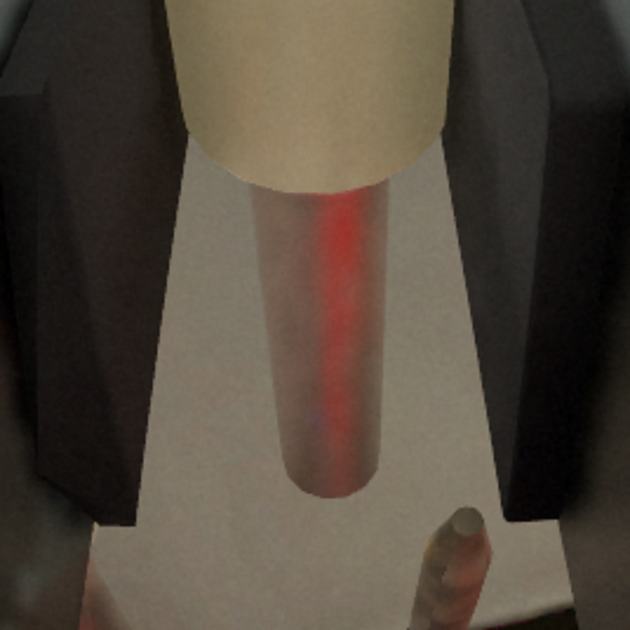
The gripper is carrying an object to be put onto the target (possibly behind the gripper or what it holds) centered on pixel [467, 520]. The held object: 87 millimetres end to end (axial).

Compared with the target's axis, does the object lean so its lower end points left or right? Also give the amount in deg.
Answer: 1 degree right
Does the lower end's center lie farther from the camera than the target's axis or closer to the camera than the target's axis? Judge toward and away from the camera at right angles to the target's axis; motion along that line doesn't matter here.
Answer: farther
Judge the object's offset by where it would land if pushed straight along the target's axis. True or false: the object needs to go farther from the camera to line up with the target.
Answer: False
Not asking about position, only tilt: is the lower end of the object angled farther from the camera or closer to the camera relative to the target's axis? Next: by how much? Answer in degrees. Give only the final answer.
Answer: 1 degree closer
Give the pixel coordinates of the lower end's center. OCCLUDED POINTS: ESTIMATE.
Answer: (331, 454)
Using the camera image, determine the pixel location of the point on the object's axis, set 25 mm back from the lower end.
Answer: (326, 354)
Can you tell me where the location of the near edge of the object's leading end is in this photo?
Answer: (324, 499)
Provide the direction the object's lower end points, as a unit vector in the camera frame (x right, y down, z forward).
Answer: [-0.01, 0.70, 0.72]
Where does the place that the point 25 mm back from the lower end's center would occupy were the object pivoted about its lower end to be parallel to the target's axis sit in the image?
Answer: (330, 357)
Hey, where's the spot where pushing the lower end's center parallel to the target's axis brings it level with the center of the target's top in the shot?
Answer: (331, 459)
